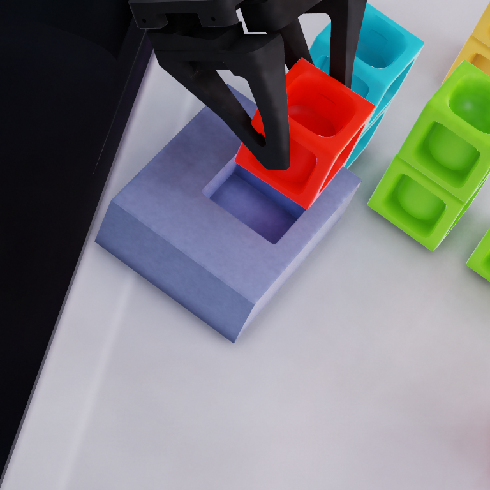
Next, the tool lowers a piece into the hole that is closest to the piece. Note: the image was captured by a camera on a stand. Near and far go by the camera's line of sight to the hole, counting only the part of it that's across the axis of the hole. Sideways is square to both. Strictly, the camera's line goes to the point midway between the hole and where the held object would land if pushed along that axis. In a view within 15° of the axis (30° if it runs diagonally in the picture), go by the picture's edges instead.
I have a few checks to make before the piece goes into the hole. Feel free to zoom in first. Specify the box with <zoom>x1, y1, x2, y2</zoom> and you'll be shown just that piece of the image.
<zoom>160, 50, 420, 310</zoom>
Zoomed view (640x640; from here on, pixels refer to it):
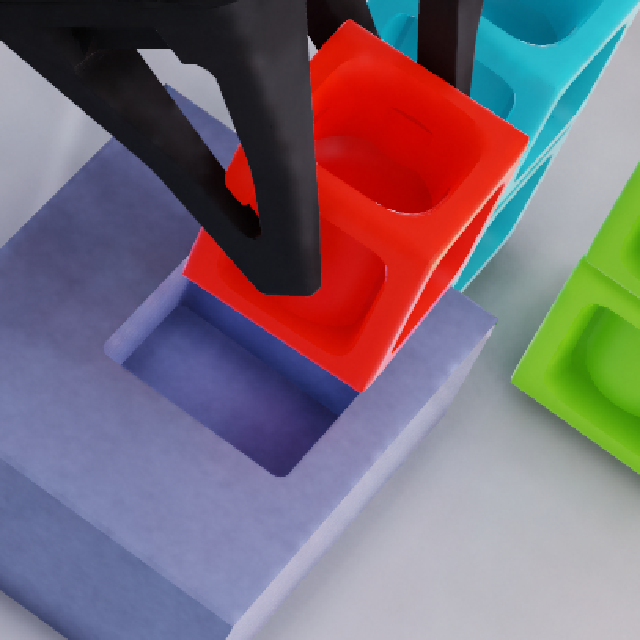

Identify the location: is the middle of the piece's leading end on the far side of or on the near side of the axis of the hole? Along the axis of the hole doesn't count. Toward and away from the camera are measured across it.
far side

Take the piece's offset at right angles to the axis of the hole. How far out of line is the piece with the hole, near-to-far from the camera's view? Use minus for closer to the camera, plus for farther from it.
+6.0 mm

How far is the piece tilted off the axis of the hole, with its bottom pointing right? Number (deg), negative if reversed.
1

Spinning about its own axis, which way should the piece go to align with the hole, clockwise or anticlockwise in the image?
It should go clockwise.

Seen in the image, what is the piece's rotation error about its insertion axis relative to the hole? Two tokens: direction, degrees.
anticlockwise 2

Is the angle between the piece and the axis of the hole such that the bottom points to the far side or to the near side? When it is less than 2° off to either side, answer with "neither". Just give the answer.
neither

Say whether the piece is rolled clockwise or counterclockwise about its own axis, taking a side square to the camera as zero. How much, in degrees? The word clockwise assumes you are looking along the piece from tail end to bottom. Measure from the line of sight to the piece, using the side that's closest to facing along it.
clockwise, 10°

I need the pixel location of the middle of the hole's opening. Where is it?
(248, 351)

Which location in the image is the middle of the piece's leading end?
(322, 274)

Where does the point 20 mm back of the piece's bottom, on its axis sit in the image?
(351, 213)

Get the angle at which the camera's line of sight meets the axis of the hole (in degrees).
42°

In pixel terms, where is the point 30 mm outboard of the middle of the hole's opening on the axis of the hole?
(293, 262)

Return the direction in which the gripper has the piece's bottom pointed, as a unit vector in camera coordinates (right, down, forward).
[-0.28, 0.57, 0.77]

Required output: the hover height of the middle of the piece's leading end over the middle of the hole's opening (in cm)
2.42 cm

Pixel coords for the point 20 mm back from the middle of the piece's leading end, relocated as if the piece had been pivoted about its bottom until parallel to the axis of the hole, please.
(353, 213)

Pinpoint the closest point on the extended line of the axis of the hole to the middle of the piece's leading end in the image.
(284, 279)

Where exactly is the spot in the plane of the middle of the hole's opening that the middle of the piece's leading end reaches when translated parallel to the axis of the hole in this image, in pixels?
(285, 345)
